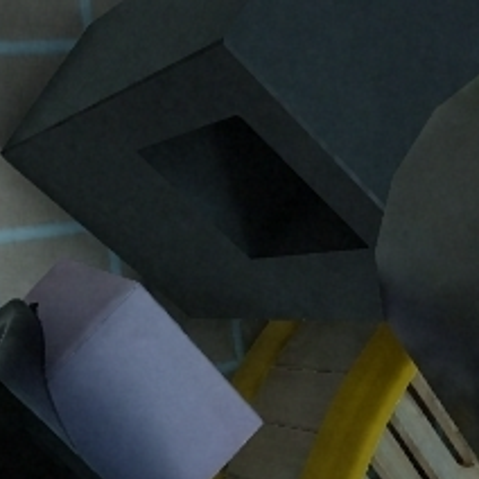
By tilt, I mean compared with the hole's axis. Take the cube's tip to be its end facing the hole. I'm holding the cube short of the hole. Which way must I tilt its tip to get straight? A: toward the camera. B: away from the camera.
B
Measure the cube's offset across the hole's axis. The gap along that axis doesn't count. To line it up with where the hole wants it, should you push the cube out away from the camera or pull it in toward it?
Push out
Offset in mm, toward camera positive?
11 mm
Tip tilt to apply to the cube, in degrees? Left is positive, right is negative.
+9.5°
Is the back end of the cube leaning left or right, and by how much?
Left, 9.5°
